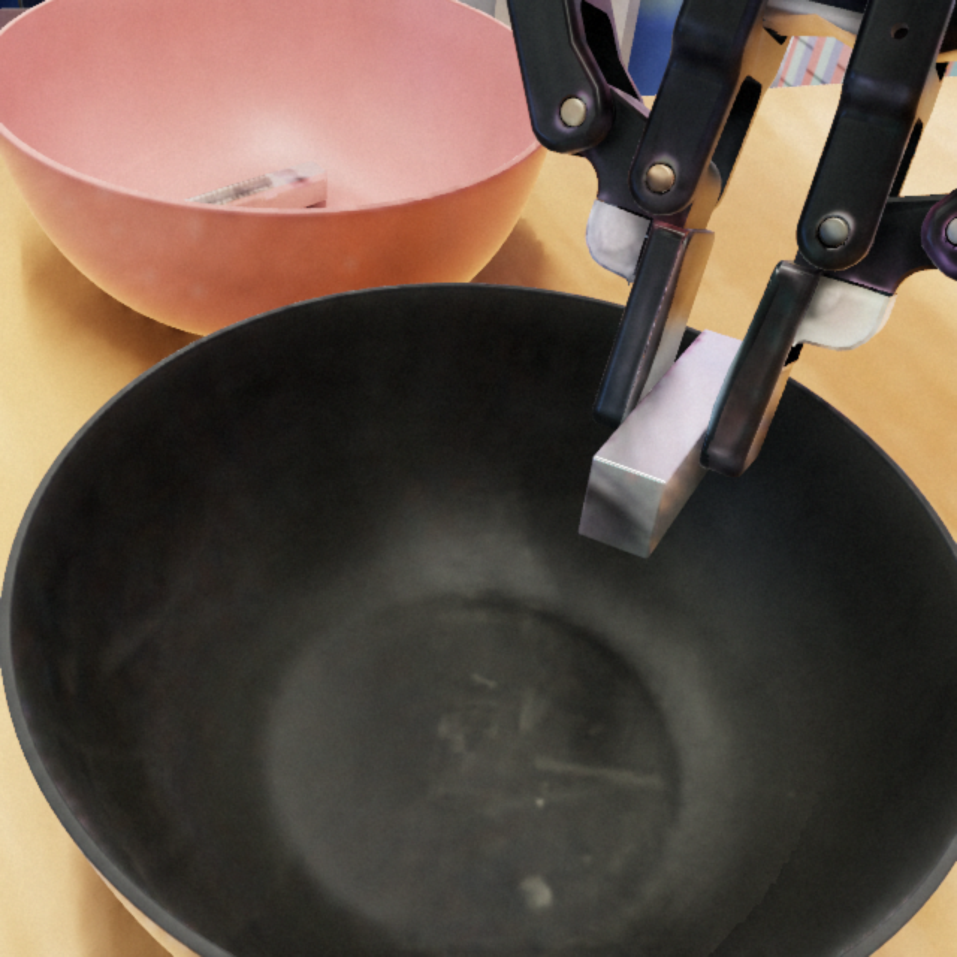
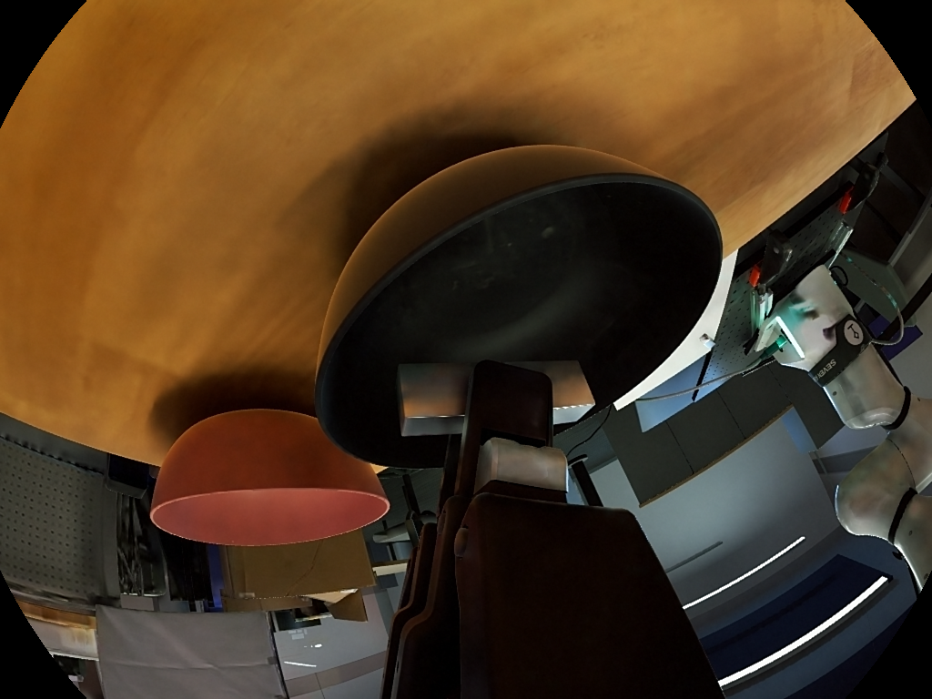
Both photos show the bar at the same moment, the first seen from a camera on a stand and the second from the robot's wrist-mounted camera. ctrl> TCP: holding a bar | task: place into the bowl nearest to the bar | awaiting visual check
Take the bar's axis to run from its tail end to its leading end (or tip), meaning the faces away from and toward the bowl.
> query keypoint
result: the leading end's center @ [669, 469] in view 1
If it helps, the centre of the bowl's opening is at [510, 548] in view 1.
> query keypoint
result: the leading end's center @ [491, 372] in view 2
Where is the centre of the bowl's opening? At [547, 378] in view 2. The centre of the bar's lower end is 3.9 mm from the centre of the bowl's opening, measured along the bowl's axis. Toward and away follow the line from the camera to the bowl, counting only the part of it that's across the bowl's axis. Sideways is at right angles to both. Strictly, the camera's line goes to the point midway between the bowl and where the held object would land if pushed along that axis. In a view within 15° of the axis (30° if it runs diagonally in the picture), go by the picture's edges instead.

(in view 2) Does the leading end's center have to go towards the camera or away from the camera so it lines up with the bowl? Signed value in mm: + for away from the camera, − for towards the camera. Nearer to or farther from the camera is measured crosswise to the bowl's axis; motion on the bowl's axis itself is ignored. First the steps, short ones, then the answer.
View 2: leading end at [491, 372], bowl at [547, 378]
View 1: leading end at [669, 469], bowl at [510, 548]
Let g be the gap along the axis, d the offset away from view 2's camera, and s the offset to the right in view 2
s ≈ -16.4 mm
In view 2 it looks -9.5 mm out along the axis: 0.92 g + 0.39 d + 0.03 s = -9.5
In view 1 it looks 27.4 mm across the axis (right is positive): -0.97 d + 0.24 s = 27.4
Solving: g = 3.9 mm, d = -32.3 mm
So: 32.3

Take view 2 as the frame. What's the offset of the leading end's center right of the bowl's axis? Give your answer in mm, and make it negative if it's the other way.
-16.4

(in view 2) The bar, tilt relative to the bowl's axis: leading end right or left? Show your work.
Leading end at [491, 372]
10 mm back along its center line: [498, 401]
If it were straight, that would be at [503, 400]
The difference has a component of 4.5 px left
At about 3.41 px/mm, that's 4.5 / 3.41 = 1.3 mm
Its tail end leans asin(1.3 / 10) = 7° that way, so its leading end points right
So: Right
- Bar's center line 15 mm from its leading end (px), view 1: [685, 402]
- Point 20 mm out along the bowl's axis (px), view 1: [523, 465]
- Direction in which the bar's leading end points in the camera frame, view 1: [-0.10, 0.81, 0.57]
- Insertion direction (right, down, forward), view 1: [-0.09, 0.73, 0.68]
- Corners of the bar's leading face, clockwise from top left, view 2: [398, 362], [578, 359], [560, 379], [394, 386]
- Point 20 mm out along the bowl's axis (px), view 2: [569, 423]
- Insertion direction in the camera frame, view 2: [-0.32, -0.78, 0.55]
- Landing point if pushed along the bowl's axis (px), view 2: [486, 362]
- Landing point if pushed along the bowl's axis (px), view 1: [665, 484]
